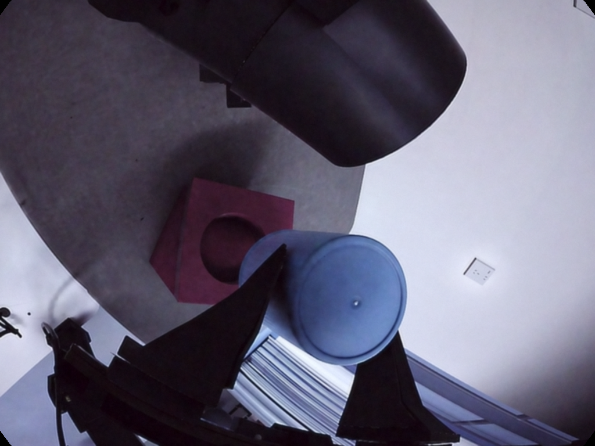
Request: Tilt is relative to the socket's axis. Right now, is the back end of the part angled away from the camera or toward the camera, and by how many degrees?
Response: Toward the camera, 17 degrees
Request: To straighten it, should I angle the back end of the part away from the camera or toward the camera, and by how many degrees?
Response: Away from the camera, 17 degrees
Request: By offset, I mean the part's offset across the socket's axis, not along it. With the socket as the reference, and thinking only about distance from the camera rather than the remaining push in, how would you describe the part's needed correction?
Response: Closer to the camera
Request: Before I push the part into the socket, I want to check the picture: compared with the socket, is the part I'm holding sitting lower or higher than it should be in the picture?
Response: lower
